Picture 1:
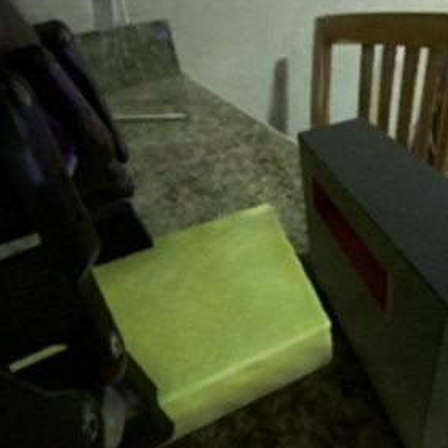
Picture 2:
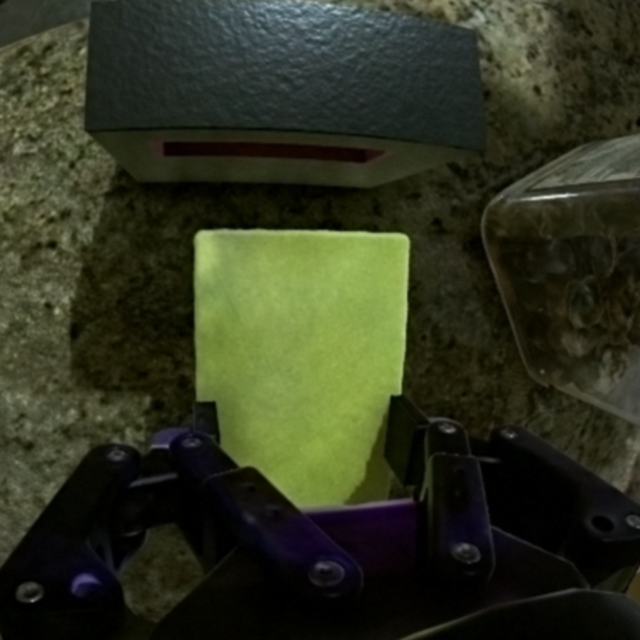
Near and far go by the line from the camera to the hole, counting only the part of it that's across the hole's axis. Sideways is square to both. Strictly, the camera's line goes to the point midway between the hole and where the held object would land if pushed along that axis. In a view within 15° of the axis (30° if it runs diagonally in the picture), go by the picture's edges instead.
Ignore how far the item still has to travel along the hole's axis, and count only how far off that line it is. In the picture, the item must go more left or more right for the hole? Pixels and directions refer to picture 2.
More left

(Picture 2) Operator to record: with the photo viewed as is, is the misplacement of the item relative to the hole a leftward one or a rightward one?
Rightward
